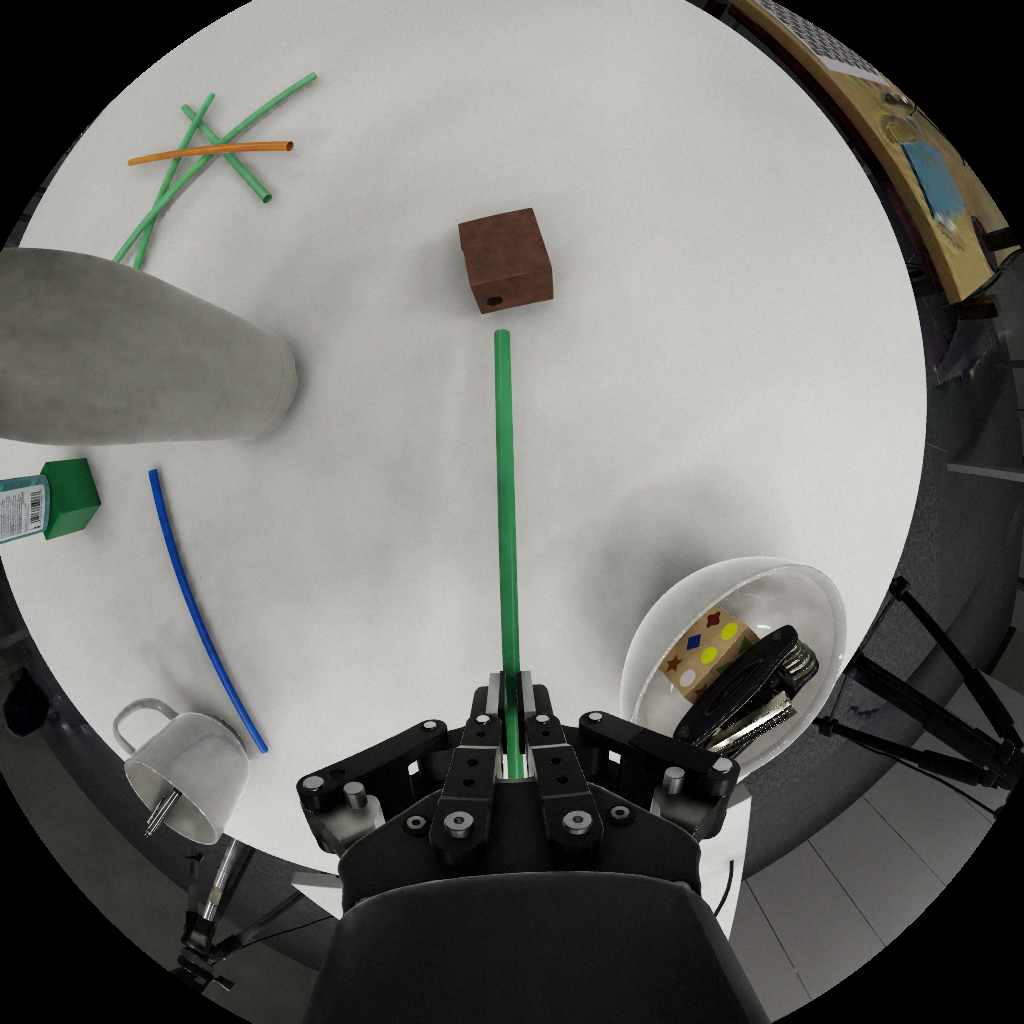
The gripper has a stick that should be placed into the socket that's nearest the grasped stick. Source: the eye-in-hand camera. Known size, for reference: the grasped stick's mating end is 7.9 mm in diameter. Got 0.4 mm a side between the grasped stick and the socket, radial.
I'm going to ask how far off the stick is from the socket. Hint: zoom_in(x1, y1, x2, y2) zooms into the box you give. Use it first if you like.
zoom_in(420, 230, 570, 380)
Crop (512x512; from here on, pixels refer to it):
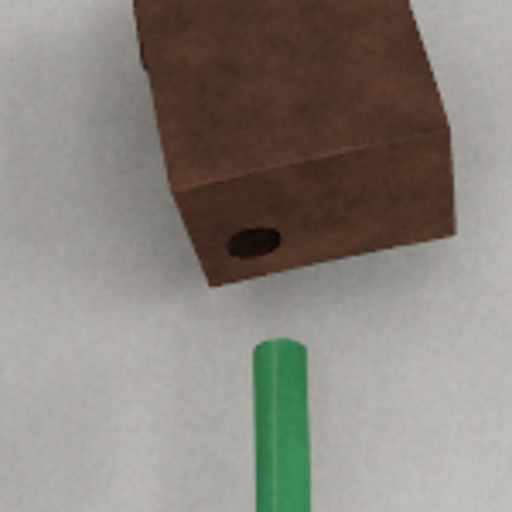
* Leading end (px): (279, 351)
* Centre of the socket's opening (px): (253, 243)
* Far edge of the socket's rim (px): (256, 257)
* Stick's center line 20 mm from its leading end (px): (283, 476)
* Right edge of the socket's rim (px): (281, 237)
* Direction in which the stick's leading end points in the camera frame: [-0.03, -1.00, 0.05]
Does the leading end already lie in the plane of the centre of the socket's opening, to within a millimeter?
No
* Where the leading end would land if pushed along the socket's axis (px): (251, 219)
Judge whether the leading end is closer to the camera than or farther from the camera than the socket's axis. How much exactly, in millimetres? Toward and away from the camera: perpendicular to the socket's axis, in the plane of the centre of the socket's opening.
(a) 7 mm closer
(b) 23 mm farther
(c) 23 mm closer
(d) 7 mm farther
a
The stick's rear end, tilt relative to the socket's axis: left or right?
Left
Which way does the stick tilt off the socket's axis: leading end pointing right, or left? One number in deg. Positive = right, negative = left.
9
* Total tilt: 9 degrees
